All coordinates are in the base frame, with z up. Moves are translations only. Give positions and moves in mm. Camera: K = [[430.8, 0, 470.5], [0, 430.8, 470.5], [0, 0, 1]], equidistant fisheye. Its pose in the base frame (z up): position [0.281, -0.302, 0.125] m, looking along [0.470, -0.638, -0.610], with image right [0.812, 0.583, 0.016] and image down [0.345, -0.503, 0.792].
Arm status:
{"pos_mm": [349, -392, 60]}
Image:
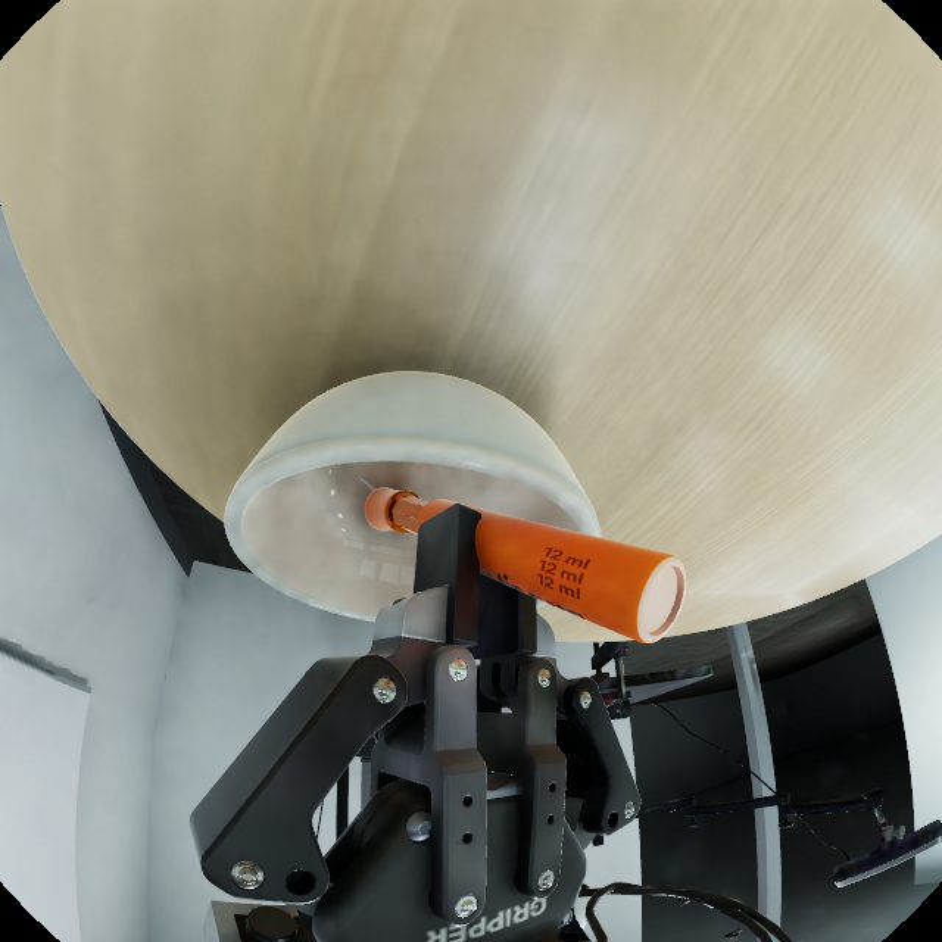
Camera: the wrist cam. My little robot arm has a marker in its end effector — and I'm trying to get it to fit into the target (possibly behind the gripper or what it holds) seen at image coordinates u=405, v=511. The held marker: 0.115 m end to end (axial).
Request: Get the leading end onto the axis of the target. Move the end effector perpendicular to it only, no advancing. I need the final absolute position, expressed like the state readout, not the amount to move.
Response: [349, -392, 60]
